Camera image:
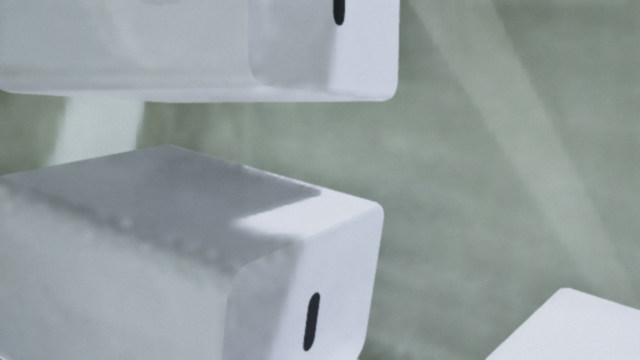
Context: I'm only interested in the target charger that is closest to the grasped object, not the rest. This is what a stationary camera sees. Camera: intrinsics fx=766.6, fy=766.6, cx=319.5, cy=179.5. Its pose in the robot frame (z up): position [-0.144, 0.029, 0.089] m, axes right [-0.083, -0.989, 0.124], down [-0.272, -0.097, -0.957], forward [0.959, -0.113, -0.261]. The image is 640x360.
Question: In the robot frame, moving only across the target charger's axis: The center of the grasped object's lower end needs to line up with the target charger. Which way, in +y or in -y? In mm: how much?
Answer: 0 mm

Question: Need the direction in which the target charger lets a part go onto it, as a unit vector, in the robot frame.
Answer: [0.00, 0.00, -1.00]

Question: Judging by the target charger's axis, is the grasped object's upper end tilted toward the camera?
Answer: No

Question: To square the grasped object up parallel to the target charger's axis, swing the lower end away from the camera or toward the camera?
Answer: Away

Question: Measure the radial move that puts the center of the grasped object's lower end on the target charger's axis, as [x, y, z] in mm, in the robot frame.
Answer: [-1.2, 0.2, 0.0]

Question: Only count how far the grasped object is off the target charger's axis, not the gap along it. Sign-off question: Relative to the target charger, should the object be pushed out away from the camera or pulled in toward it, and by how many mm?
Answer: In toward the camera, 1 mm

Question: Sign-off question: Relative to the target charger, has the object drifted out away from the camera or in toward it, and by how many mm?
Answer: Out away from the camera, 1 mm

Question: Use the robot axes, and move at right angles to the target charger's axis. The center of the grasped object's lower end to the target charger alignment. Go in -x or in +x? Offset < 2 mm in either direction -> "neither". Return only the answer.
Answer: neither

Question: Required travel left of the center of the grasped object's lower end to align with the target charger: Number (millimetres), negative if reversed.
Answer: 0

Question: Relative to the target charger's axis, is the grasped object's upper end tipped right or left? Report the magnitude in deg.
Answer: Left, 5°

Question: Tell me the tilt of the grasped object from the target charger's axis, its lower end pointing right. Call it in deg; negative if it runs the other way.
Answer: 5

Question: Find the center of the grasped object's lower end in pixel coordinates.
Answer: (204, 97)

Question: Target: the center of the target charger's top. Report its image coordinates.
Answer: (195, 189)

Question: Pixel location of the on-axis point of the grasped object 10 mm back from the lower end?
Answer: (204, 24)

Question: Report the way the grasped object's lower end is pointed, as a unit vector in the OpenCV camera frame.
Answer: [-0.01, 1.00, 0.06]

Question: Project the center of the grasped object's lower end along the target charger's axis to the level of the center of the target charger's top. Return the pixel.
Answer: (196, 187)

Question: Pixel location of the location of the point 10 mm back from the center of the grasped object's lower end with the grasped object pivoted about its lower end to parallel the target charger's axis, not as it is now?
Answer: (210, 24)

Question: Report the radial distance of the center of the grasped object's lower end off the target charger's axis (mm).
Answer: 1 mm
